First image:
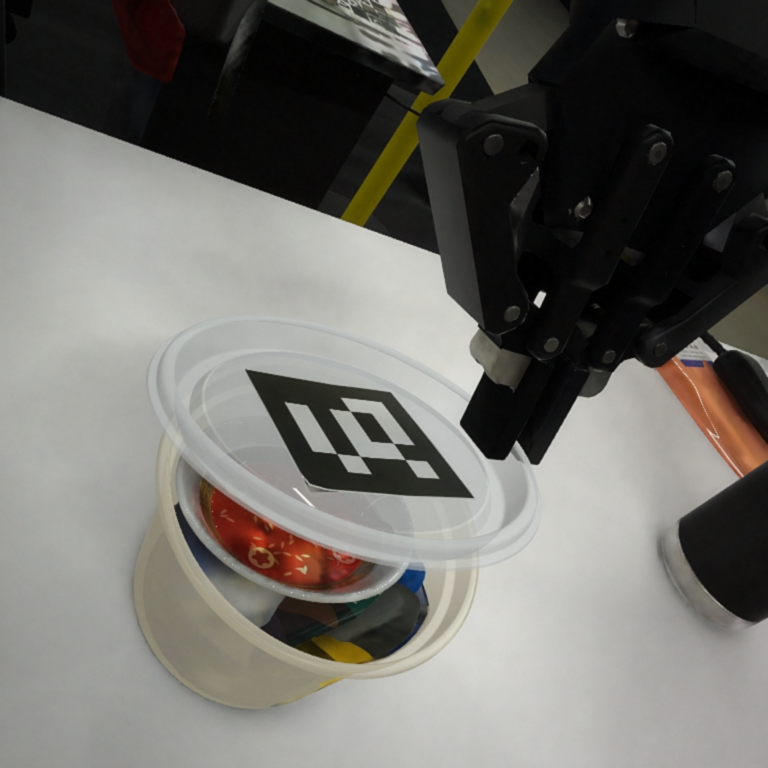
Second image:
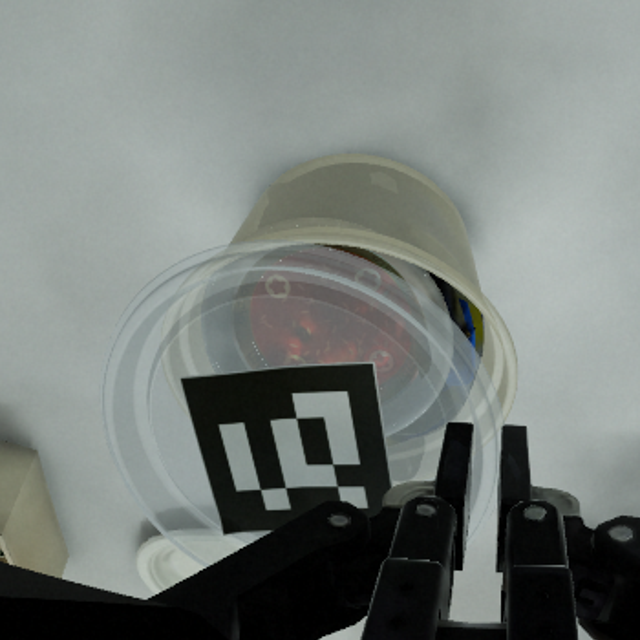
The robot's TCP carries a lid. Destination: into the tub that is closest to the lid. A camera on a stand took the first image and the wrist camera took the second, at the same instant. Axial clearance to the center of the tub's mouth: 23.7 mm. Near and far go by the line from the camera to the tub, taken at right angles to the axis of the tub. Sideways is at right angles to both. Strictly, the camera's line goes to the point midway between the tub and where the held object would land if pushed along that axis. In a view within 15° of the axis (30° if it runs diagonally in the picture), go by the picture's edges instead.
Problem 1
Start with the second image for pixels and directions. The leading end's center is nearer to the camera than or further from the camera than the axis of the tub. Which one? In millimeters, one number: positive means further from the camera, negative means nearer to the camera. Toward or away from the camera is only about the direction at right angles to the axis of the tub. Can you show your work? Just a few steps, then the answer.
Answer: The second image: leading end at (296, 435), tub at (334, 386)
The first image: leading end at (347, 439), tub at (336, 494)
Let g be the gap along the axis, d the offset away from the second image's camera, and s the offset to the right in the second image
s ≈ -9.0 mm
In the second image it looks 16.1 mm out along the axis: 0.74 g + 0.68 d + 0.02 s = 16.1
In the first image it looks 14.2 mm out along the axis: 0.69 g - 0.63 d + 0.36 s = 14.2
Solving: g = 23.6 mm, d = -1.8 mm
=> -1.8
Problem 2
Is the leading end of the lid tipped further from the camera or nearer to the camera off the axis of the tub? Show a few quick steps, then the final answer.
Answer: If it were straight, the lid would be seen about 52° from end-on
It's seen about 35° from end-on
Its rear end leans 52 - 35 = 17° nearer to the camera, so its leading end points further from the camera
=> Further
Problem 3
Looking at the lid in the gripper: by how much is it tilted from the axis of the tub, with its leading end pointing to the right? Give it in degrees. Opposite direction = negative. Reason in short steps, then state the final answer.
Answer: Leading end at (296, 435)
10 mm back along its center line: (287, 454)
If it were straight, that would be at (291, 462)
The difference has a component of 4.7 px to the left
At about 3.56 px/mm, that's 4.7 / 3.56 = 1.3 mm
Its rear end leans asin(1.3 / 10) = 7° that way, so its leading end points to the right
=> +7
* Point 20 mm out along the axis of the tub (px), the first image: (367, 461)
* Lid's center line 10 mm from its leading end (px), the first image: (359, 412)
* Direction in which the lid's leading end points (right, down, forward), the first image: [-0.37, 0.84, 0.40]
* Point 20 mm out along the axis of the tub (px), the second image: (327, 434)
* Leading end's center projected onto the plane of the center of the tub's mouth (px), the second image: (307, 377)
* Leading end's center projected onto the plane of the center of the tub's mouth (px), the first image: (311, 481)
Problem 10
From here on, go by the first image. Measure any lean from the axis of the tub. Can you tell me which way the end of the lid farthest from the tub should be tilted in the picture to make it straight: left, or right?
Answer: Right
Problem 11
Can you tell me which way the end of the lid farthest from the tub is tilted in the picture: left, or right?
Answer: Left
